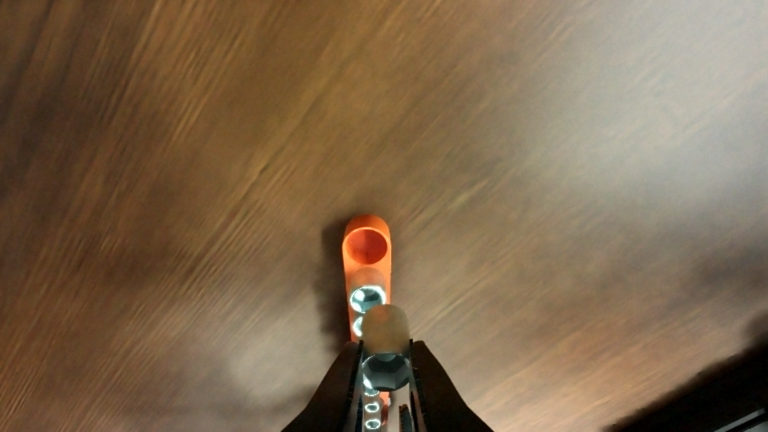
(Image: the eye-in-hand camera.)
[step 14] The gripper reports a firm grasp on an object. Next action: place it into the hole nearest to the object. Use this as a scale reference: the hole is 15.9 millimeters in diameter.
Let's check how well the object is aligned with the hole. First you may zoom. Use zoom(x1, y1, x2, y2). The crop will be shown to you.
zoom(280, 190, 520, 430)
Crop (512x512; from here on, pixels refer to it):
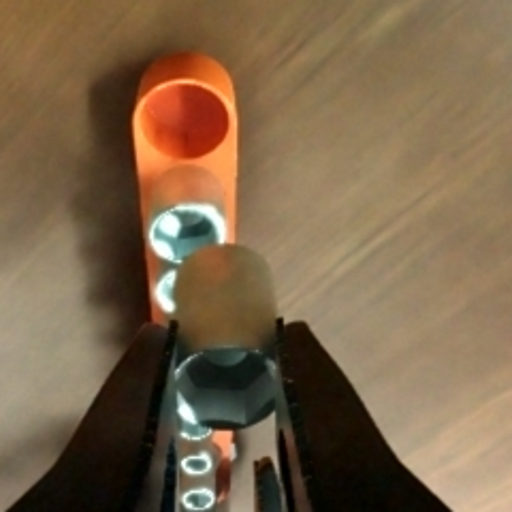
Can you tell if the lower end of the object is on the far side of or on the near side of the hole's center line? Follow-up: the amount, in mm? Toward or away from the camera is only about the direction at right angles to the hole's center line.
14.0 mm to the far side
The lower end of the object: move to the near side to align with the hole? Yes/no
yes
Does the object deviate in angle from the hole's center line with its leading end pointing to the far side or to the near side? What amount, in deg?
5° to the far side
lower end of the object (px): x=223, y=282
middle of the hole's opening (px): x=184, y=122
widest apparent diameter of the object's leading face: 101 px
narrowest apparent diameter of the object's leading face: 81 px
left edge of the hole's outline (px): x=139, y=122
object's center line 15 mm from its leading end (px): x=226, y=356
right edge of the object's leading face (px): x=274, y=282
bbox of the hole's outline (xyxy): [140, 84, 228, 159]
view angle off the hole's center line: 32°
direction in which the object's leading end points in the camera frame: [-0.02, -0.37, 0.93]
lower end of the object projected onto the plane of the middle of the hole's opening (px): x=220, y=185
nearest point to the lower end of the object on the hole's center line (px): x=179, y=212
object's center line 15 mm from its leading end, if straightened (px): x=226, y=363
